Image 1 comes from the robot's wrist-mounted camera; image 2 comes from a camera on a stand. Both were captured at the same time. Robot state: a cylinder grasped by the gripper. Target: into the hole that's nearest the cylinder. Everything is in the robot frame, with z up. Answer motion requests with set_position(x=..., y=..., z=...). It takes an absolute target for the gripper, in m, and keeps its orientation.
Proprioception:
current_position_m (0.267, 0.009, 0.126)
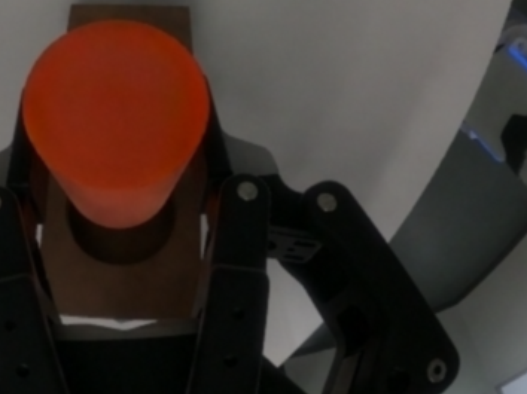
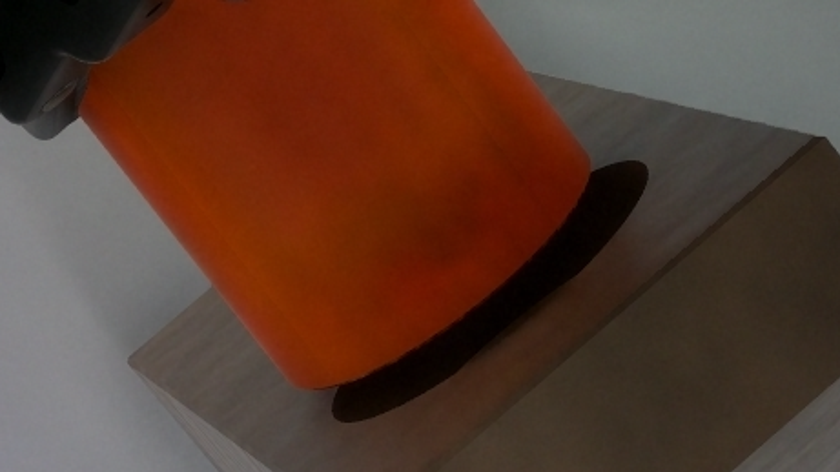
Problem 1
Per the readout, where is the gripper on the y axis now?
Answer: 0.009
